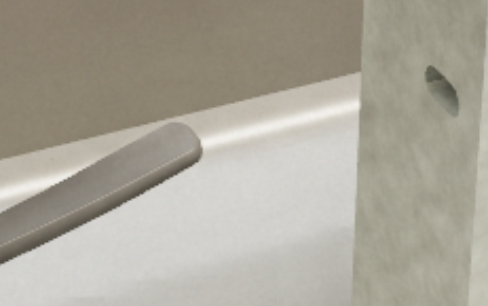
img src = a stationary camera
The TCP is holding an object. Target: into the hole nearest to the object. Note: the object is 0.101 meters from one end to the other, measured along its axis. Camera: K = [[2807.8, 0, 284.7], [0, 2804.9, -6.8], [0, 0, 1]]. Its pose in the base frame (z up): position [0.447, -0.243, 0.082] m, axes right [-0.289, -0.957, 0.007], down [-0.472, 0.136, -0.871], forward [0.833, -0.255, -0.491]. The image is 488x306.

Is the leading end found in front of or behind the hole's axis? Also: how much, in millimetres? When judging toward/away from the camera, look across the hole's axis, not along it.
Behind, 9.2 mm
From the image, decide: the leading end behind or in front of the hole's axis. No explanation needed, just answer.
Behind
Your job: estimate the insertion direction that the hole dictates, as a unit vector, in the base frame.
[0.16, -0.99, 0.00]
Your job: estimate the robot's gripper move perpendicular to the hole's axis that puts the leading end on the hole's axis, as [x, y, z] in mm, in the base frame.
[-8.5, -1.3, 3.7]
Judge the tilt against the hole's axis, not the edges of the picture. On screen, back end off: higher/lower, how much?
Lower, 14°
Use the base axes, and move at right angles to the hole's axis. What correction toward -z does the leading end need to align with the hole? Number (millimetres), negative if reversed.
-3.7
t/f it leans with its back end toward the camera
false
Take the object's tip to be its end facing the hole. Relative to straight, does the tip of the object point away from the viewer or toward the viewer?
toward
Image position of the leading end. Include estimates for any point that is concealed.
(197, 135)
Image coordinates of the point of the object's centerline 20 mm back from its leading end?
(38, 221)
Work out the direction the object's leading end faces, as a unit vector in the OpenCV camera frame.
[0.86, -0.46, 0.21]
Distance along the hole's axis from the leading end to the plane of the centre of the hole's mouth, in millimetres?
26.1 mm
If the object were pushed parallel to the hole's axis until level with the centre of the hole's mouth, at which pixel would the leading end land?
(405, 83)
